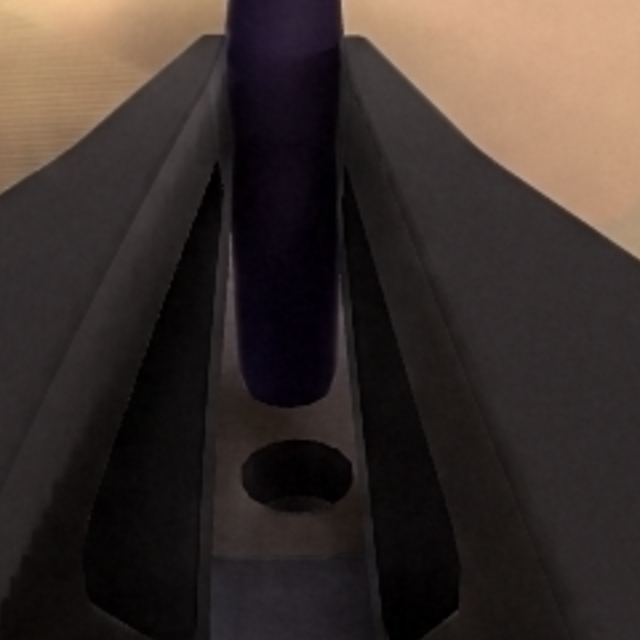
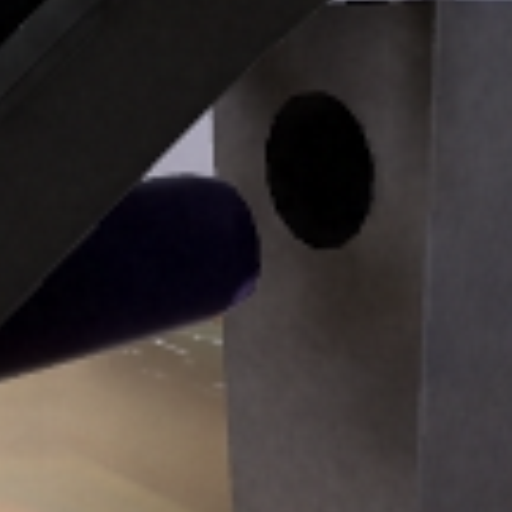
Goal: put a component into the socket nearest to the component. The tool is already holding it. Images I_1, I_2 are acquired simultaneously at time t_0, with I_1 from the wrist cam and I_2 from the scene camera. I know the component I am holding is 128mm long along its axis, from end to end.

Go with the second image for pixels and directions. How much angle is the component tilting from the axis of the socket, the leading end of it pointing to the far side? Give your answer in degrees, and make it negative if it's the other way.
0

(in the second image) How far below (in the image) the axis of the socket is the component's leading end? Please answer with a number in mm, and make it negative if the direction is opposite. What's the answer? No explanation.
4.5

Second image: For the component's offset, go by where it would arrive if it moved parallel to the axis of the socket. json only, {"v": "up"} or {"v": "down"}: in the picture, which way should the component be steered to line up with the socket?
{"v": "up"}

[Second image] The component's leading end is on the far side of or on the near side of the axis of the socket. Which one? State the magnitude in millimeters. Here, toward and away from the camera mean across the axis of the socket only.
0.6 mm to the far side

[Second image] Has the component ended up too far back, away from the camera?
Yes
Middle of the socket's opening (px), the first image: [297, 474]
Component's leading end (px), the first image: [288, 388]
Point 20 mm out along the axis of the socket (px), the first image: [292, 353]
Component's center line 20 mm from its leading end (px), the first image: [285, 252]
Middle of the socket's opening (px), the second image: [315, 172]
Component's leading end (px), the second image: [229, 239]
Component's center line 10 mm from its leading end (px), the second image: [134, 262]
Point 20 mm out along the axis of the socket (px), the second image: [141, 203]
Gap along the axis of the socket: 11.4 mm
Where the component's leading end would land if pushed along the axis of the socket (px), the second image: [320, 219]
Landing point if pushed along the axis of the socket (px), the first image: [291, 453]

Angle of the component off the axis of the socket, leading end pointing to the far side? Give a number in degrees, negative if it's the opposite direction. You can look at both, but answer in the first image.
-1
